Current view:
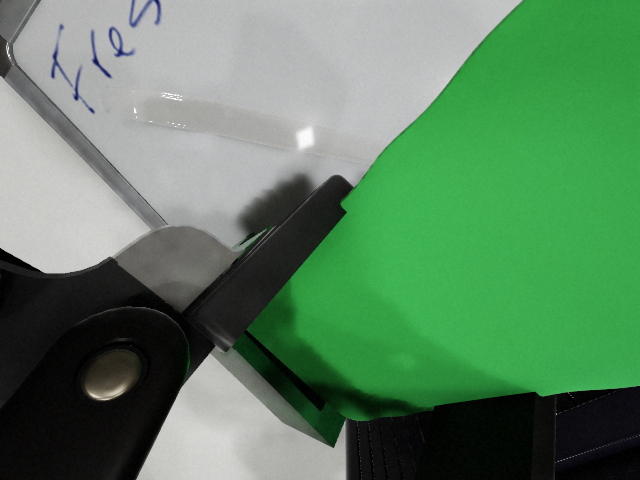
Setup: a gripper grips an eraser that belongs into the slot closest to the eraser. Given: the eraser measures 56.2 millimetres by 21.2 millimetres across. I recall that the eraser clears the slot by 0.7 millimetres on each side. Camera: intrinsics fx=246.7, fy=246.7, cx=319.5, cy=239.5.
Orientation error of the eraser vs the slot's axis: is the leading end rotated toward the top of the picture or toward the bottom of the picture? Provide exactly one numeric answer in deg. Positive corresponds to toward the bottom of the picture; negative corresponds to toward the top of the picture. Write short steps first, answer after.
Leading end at (304, 347)
50 mm back along its center line: (404, 293)
If it were straight, that would be at (431, 356)
The difference has a component of 61.4 px toward the top of the picture
At about 4.36 px/mm, that's 61.4 / 4.36 = 14.1 mm
Its back end leans asin(14.1 / 50) = 16° that way, so its leading end points toward the bottom of the picture
Answer: 16
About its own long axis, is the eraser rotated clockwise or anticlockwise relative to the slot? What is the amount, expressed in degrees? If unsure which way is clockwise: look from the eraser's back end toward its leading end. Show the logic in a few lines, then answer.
Across its leading end, its midline runs from (256, 303) to (352, 390)
Matched to the slot, that would run from (255, 304) to (352, 388)
So it's rolled about 2° clockwise
Answer: 2° clockwise
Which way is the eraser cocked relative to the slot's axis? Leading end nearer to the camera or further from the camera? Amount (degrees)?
7° further
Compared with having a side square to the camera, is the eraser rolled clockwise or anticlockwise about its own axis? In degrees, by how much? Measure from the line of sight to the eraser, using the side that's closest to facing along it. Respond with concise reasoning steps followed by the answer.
Across its leading end, its midline runs from (256, 303) to (352, 390)
Square to the camera, that would run from (279, 288) to (335, 417)
So it's rolled about 28° anticlockwise
Answer: 28° anticlockwise
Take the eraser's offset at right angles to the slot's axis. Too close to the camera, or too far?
Too close.
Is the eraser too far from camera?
No
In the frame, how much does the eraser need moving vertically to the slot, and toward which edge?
1.3 mm, toward the top edge
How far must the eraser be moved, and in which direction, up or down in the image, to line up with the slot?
1.3 mm up
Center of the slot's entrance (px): (294, 343)
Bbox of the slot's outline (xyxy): [227, 274, 344, 412]
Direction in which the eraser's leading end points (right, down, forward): [-0.54, 0.55, 0.64]
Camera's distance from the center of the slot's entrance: 11.3 cm
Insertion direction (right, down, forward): [-0.64, 0.27, 0.72]
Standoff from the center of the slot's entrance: 11.0 mm
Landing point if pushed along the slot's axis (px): (288, 346)
